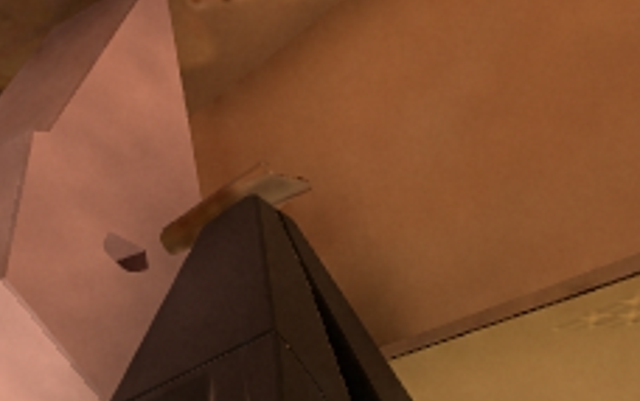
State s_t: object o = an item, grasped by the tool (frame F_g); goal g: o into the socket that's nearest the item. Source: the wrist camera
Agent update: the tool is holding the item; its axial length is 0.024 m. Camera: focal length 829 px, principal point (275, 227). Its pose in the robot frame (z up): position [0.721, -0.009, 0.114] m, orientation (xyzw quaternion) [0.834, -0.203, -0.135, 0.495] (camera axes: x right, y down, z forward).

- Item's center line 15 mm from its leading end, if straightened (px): (242, 216)
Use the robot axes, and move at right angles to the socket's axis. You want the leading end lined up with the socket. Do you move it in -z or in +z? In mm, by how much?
3.9 mm +z
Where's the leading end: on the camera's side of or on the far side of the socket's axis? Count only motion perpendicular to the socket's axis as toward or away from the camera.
Far side
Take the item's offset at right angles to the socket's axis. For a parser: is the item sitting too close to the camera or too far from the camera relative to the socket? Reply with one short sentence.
It is too far from the camera.
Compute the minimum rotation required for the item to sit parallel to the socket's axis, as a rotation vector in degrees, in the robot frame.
[2, -17, 11]
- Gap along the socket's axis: 1.5 mm
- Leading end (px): (164, 243)
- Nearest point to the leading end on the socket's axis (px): (133, 252)
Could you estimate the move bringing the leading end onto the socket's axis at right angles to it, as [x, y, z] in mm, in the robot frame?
[-0.9, 5.9, 3.9]
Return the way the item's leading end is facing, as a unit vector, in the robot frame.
[-0.96, 0.05, 0.29]
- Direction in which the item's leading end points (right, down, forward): [-0.87, 0.43, 0.23]
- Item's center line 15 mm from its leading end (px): (251, 200)
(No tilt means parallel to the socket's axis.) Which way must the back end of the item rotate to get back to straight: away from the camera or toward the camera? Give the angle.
Toward the camera, 19°
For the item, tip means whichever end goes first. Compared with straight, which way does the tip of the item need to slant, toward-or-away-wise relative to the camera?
Away from the camera
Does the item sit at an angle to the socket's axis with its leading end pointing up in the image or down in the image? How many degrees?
7° down
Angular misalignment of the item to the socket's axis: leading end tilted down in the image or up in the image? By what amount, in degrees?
7° down
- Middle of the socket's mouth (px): (126, 255)
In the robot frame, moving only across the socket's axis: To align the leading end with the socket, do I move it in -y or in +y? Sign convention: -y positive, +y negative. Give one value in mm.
-5.9
